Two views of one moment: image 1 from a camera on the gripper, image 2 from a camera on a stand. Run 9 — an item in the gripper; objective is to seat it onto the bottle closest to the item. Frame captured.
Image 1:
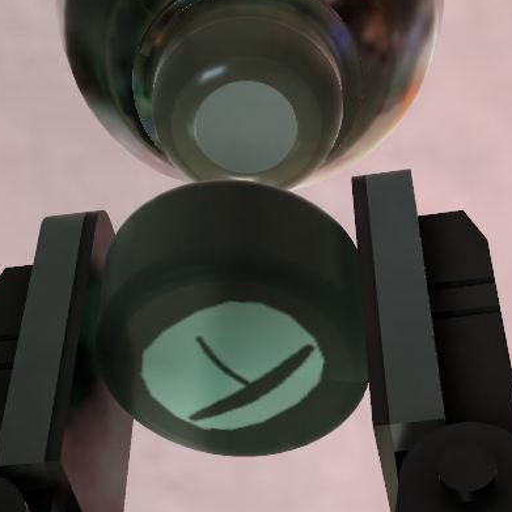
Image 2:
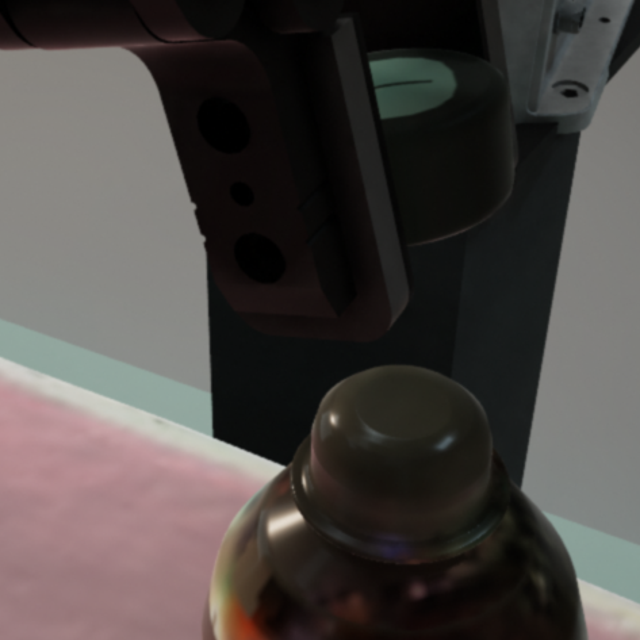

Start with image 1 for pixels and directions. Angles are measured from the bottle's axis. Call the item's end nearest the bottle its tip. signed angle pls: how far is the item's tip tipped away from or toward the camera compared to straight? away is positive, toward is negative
-10°

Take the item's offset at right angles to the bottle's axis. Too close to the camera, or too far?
Too far.

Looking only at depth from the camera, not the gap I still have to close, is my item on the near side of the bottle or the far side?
It's on the far side.

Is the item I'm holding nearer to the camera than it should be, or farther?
It's farther than it should be.
